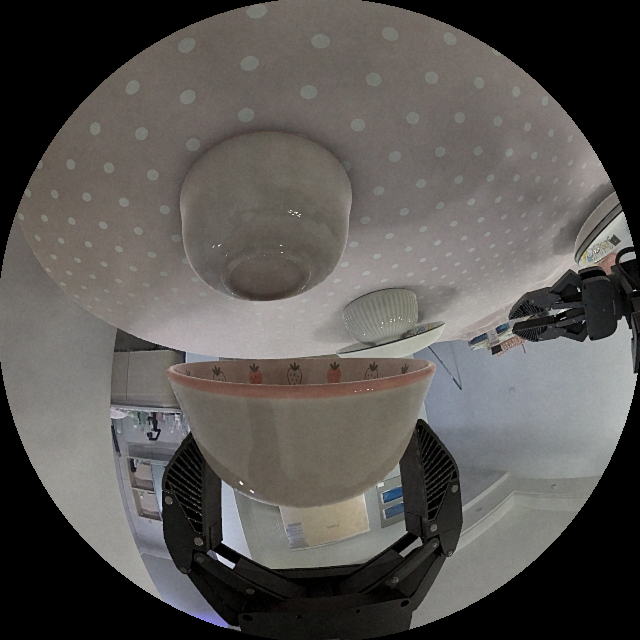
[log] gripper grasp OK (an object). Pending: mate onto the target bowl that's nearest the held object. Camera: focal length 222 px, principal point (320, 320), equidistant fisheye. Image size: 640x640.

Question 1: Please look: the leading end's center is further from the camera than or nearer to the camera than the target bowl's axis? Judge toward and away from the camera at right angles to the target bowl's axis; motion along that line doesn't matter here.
further
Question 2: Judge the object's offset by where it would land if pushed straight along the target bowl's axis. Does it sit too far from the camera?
Yes.
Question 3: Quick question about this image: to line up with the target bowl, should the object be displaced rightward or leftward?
It should be displaced leftward.
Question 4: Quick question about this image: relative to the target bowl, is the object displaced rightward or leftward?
It's displaced rightward.
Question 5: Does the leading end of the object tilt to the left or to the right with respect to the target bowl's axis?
right
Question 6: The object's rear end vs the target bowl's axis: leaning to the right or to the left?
left
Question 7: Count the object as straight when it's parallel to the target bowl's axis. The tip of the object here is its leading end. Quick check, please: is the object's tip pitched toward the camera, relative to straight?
Yes
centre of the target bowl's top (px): (266, 280)
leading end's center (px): (301, 364)
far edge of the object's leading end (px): (297, 358)
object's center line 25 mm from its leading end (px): (302, 412)
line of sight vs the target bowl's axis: 56°
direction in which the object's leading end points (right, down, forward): [-0.02, -0.99, 0.12]
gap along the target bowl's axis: 48 mm
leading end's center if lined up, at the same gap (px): (271, 366)
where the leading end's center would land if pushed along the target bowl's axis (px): (291, 281)
